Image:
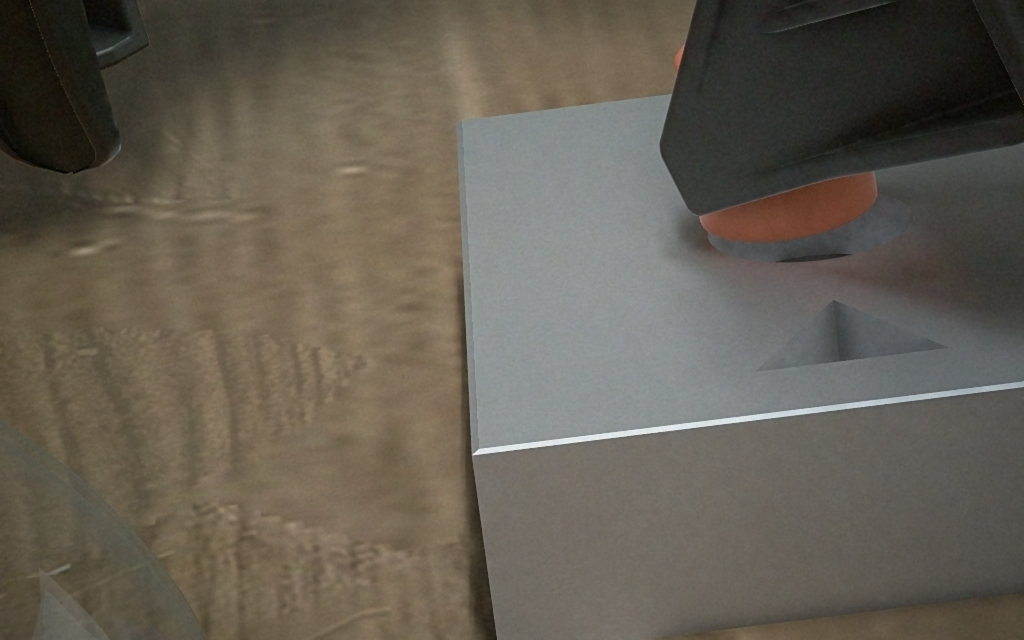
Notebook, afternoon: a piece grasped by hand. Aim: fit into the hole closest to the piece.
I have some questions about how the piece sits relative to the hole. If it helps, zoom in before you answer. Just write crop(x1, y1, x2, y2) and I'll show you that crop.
crop(630, 50, 1010, 430)
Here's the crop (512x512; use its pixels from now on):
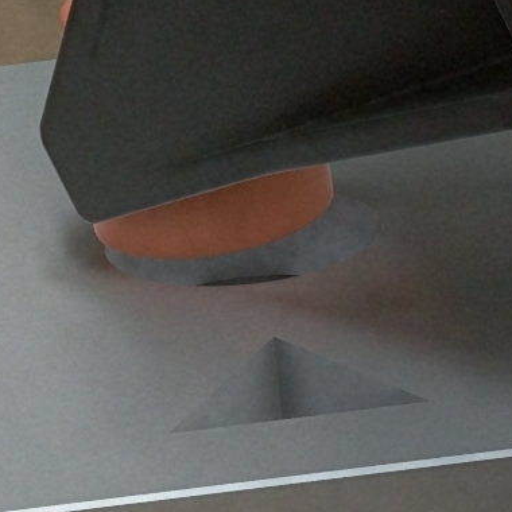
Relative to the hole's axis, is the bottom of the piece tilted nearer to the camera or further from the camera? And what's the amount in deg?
1 deg further
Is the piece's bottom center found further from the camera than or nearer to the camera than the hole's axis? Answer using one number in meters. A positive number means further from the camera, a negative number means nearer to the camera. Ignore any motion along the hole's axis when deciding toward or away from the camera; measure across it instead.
0.0013
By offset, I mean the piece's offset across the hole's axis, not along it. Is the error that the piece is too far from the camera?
Yes
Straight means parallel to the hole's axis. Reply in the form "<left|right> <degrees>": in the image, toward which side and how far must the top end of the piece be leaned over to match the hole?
right 3
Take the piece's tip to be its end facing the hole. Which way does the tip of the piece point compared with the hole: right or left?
Right
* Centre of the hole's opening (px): (242, 235)
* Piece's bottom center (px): (213, 210)
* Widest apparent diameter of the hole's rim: 278 px
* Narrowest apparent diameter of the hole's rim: 95 px
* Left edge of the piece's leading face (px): (94, 229)
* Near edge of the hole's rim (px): (247, 284)
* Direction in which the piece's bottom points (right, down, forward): [0.18, 0.91, 0.38]
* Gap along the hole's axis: 0.0028 m
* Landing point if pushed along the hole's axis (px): (216, 234)
